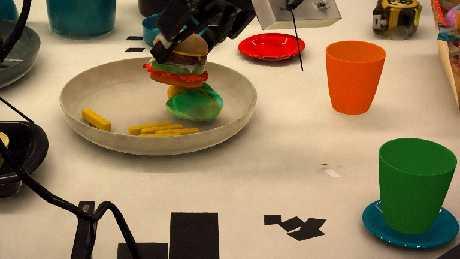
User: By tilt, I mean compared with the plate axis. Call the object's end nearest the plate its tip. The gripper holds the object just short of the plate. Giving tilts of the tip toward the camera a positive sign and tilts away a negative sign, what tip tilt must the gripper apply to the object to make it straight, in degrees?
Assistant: -12°
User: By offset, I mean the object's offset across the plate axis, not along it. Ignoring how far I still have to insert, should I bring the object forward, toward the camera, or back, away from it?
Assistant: I should bring it back.
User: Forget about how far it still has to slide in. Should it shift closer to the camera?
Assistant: No
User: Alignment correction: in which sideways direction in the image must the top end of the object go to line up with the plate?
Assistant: Left
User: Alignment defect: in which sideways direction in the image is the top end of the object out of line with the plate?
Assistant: Right
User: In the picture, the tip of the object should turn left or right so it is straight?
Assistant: right
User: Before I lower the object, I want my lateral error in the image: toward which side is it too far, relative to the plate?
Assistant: The right.
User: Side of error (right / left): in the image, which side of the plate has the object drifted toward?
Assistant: Right
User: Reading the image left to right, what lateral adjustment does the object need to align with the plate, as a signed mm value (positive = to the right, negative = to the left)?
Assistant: -21 mm
